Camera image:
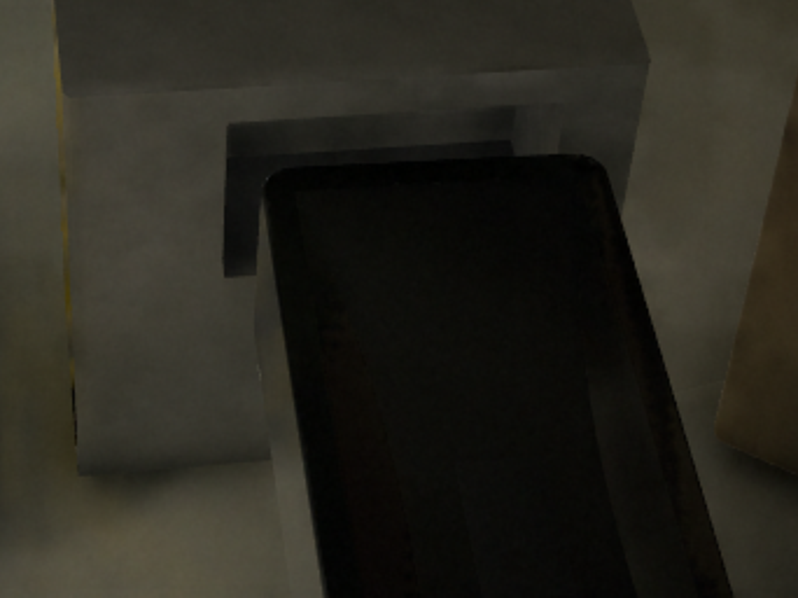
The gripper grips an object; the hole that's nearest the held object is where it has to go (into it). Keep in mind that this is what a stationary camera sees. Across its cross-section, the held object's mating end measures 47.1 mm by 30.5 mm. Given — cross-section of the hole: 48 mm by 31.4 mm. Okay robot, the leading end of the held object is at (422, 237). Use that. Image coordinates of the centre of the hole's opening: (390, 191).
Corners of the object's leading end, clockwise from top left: (265, 165), (593, 149), (566, 303), (258, 321)
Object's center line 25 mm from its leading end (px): (451, 373)
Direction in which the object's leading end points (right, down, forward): [-0.15, -0.69, 0.71]
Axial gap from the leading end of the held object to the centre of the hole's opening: 0.0140 m
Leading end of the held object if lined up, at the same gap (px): (406, 262)
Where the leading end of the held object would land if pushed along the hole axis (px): (406, 166)
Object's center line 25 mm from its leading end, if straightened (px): (453, 375)
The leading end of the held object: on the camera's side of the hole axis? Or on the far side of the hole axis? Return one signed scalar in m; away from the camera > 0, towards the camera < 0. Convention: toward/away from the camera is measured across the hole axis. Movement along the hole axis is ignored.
-0.0044
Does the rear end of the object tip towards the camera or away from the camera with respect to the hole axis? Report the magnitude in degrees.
1° towards
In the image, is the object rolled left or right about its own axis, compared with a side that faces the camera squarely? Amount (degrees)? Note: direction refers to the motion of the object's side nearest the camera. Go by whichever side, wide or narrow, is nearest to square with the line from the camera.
13° right
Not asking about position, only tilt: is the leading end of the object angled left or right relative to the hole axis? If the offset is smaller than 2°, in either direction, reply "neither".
neither
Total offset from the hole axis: 0.0053 m
